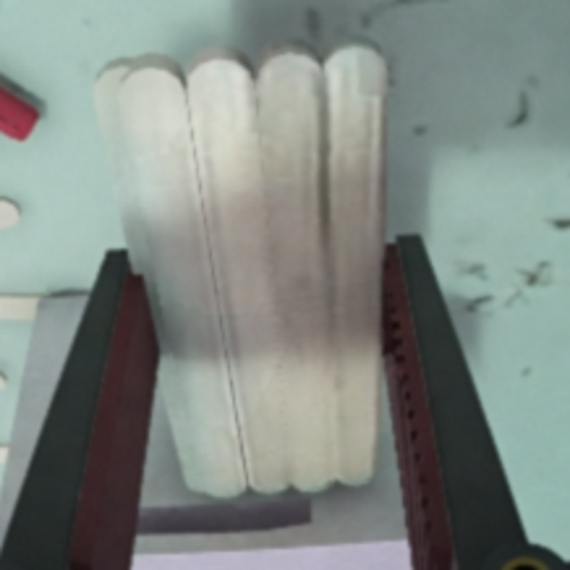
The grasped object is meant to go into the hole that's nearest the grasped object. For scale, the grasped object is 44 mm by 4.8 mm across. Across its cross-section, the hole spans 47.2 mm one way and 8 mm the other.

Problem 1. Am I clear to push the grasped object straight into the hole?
No. Shift the grasped object 18.4 mm left and 4.4 mm to the near side. Then guide it straight in.

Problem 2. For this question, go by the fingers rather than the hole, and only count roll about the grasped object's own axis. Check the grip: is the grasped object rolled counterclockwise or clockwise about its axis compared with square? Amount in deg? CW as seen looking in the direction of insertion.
Counterclockwise, 3°

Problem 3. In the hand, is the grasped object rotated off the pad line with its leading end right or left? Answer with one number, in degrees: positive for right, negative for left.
0
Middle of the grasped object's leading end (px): (283, 486)
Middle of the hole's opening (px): (208, 519)
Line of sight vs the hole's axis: 33°
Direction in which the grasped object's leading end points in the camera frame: [0.04, 0.71, 0.70]
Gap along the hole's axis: 1.5 mm
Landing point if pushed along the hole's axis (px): (284, 489)
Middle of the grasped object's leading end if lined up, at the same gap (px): (207, 515)
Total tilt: 1°
